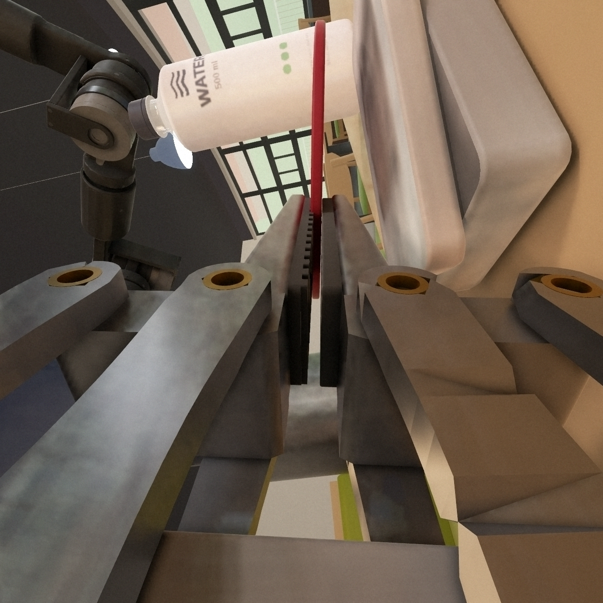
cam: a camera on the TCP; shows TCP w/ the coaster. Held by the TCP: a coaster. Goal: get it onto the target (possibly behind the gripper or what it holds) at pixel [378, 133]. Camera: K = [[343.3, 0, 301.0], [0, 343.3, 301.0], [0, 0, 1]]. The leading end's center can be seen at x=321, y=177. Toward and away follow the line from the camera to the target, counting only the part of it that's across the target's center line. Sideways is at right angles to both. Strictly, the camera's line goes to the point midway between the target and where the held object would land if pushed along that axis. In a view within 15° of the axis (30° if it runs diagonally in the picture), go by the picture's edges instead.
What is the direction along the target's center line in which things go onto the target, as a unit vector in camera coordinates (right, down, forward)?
[0.98, -0.16, -0.12]
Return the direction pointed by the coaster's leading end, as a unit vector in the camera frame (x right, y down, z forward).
[1.00, 0.02, -0.05]
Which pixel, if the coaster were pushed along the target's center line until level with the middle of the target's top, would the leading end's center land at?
x=372, y=166
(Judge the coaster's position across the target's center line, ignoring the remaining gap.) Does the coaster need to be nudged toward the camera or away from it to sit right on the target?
Toward it
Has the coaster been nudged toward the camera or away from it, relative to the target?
Away from it
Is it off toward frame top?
No
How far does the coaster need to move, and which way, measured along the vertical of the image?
10 mm toward the top
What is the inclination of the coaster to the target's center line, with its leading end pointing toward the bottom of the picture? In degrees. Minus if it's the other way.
11
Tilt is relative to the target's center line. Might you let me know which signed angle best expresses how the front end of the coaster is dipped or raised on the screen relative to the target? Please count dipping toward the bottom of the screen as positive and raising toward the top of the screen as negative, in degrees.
+11°
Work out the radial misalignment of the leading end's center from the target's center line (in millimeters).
23 mm
